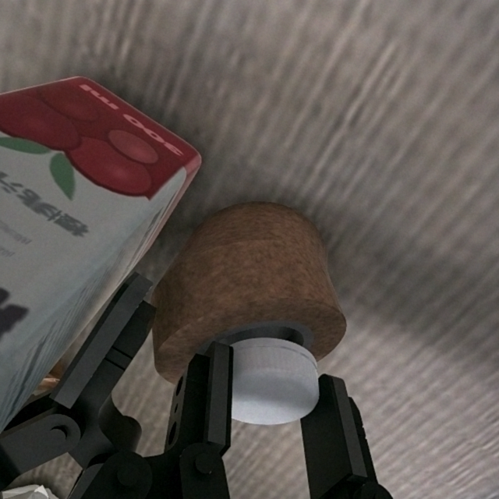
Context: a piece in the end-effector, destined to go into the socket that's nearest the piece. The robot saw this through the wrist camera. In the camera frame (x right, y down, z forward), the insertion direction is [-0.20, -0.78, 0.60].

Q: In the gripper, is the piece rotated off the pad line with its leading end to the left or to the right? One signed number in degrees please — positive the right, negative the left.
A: 0
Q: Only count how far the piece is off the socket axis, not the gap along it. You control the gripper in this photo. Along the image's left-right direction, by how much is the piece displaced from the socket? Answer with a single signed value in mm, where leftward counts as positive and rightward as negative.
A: -2.9 mm
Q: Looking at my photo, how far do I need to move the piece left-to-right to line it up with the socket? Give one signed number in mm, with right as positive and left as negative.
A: -2.9 mm
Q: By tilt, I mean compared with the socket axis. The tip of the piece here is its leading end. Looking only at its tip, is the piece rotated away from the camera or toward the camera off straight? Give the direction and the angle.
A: Away from the camera, 11°
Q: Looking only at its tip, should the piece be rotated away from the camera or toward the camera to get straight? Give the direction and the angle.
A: Toward the camera, 11°
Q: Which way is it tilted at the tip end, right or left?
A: right
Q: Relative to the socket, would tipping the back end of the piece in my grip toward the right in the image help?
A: Yes
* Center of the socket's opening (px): [253, 352]
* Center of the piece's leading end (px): [264, 366]
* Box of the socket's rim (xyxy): [202, 326, 303, 374]
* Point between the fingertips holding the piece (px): [268, 387]
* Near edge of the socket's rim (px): [247, 329]
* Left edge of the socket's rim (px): [202, 364]
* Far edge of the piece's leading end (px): [268, 392]
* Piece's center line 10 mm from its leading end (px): [264, 391]
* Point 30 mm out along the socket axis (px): [271, 433]
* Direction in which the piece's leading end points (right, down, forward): [0.03, -0.68, 0.73]
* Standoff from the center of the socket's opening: 6.8 mm
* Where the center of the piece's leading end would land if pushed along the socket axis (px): [260, 349]
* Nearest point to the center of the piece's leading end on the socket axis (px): [257, 369]
